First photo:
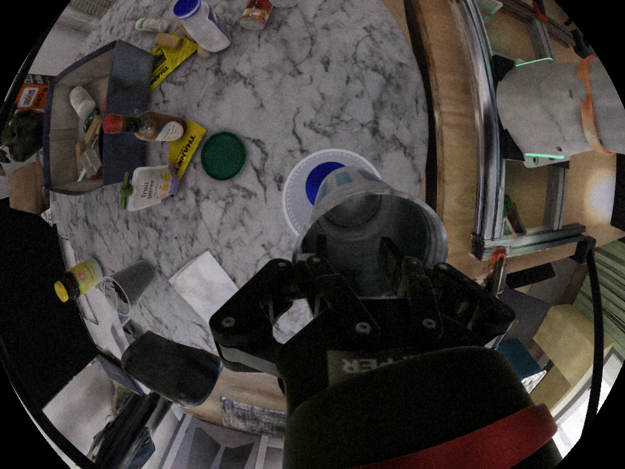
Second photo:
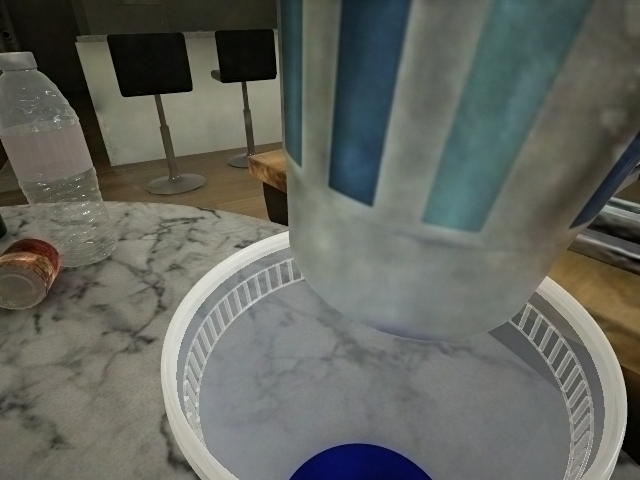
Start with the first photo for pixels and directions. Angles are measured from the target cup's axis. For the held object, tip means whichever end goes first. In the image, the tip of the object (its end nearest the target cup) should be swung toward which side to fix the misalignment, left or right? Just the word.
right

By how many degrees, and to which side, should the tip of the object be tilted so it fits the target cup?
2° to the right

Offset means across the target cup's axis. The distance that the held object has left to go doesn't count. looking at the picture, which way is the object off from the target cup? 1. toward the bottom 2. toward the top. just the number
2

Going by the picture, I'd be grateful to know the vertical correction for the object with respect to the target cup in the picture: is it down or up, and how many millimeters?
Down, 7.5 mm

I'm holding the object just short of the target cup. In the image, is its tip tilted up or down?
Up

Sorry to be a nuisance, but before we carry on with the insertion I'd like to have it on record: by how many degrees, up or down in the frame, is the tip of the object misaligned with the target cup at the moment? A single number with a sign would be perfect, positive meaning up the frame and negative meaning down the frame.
+11°

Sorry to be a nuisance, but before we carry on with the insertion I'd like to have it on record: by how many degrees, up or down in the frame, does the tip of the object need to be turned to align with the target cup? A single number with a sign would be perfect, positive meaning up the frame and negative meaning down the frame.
-11°

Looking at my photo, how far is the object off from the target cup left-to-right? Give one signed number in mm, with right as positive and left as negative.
+15.1 mm

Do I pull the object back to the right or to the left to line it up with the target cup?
left

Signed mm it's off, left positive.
-15.1 mm
